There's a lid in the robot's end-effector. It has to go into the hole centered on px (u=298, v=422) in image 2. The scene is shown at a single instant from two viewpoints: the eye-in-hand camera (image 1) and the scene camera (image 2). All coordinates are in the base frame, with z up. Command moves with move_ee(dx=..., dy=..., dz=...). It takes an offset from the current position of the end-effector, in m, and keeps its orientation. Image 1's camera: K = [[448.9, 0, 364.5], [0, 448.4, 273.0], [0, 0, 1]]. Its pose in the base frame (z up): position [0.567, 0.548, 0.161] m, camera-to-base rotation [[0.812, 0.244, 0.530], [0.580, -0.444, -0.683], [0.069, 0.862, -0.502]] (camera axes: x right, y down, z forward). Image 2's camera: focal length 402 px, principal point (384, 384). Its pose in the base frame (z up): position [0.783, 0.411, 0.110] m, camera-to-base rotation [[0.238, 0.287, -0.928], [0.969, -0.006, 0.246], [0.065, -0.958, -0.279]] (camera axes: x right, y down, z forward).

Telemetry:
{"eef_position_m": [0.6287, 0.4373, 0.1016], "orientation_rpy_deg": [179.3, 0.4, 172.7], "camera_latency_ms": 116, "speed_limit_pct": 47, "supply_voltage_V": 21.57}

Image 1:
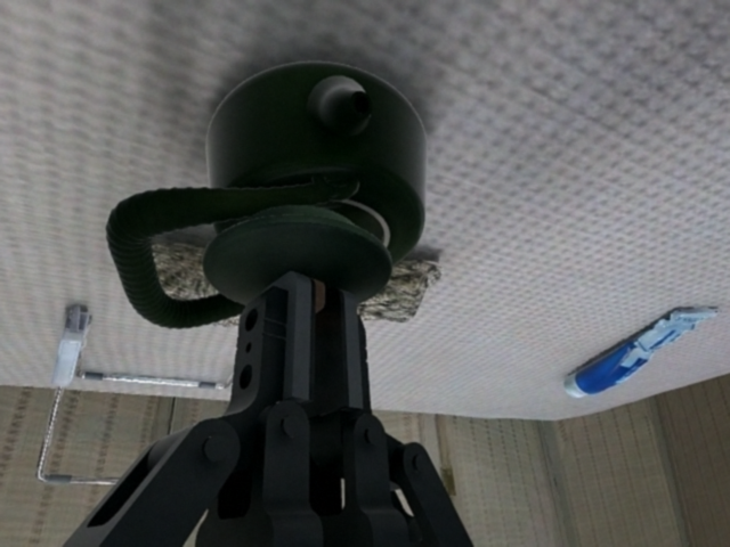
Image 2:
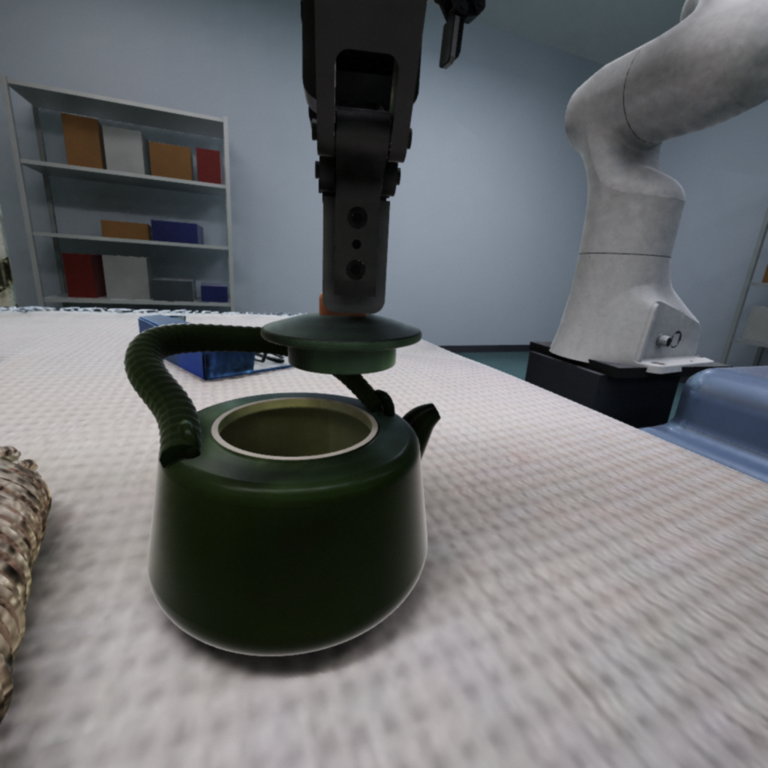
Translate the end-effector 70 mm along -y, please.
move_ee(dx=0.0000, dy=-0.0700, dz=0.0000)

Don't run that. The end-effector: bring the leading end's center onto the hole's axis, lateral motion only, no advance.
move_ee(dx=0.0193, dy=-0.0179, dz=0.0000)
